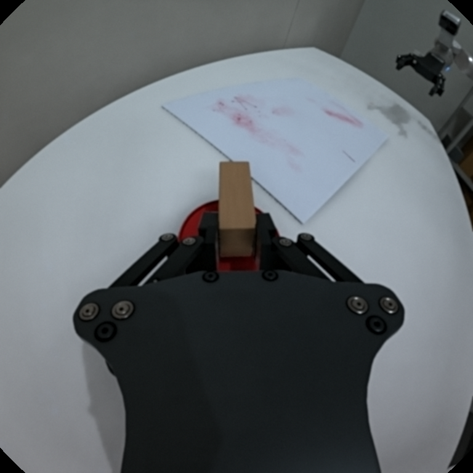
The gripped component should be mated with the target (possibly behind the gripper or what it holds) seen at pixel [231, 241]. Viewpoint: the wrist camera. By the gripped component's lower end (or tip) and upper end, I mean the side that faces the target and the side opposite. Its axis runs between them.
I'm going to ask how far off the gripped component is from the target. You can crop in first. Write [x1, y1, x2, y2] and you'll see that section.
[120, 130, 340, 350]
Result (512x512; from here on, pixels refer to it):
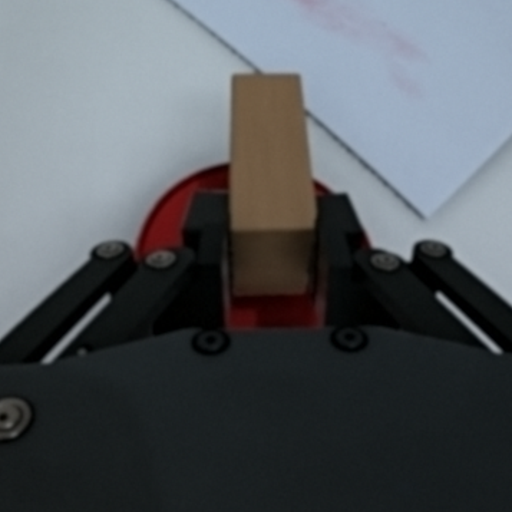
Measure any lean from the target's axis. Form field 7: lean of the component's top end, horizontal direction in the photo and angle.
Left, 8°
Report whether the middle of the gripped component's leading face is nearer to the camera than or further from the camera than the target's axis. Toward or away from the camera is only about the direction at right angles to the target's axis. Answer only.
further
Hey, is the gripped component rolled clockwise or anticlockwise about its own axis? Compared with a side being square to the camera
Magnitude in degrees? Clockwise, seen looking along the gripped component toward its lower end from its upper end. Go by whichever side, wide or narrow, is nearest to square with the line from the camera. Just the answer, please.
4° anticlockwise
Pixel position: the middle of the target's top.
[260, 260]
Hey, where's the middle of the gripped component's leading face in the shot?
[266, 216]
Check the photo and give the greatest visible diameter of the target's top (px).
247
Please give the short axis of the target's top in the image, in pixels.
218
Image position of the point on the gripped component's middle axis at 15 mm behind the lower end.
[267, 181]
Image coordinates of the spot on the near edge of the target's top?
[222, 377]
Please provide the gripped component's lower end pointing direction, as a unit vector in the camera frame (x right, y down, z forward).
[-0.03, 0.50, 0.87]
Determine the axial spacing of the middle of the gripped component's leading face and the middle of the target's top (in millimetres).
3.1
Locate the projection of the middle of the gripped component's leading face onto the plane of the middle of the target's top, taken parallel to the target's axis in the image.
[264, 222]
